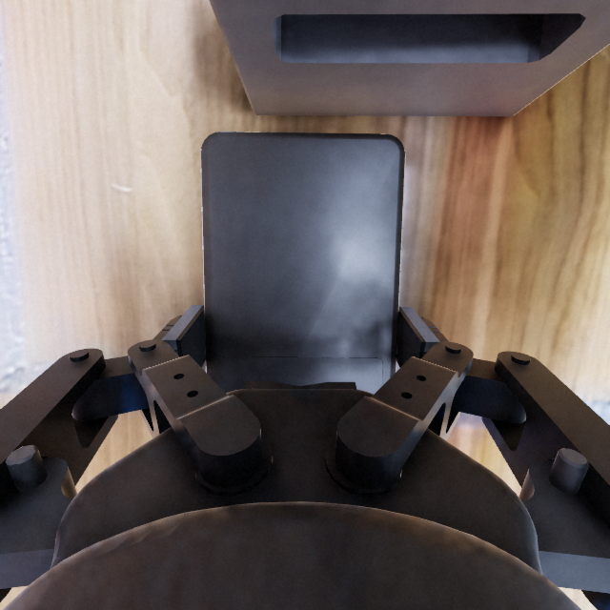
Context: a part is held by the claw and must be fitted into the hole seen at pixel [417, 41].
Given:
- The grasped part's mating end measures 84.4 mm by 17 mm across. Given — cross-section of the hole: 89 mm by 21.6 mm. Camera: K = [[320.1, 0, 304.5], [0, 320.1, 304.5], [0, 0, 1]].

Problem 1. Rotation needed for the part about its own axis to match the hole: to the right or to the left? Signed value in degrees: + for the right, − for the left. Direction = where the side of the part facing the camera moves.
-2
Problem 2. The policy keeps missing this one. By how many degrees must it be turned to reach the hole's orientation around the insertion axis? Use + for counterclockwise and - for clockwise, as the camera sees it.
2°
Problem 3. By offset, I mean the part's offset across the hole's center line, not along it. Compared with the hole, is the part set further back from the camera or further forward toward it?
Further back
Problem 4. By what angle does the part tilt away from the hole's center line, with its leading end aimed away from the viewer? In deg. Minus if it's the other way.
1
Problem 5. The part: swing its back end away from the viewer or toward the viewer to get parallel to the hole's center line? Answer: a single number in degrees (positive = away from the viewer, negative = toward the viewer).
1
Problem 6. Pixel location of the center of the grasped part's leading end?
(303, 137)
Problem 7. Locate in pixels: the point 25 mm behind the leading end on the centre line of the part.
(302, 198)
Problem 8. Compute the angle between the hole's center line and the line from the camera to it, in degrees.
59
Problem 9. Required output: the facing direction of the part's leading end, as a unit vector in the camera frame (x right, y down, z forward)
[0.01, -0.99, -0.11]
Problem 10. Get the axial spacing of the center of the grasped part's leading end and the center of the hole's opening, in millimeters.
15.7
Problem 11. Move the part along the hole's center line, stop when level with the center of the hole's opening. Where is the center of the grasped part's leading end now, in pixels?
(304, 97)
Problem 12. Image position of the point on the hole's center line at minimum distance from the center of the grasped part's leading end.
(414, 95)
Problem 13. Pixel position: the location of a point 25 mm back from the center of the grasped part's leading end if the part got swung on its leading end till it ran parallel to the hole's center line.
(302, 198)
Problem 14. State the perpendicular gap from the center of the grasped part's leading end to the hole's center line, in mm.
49.2
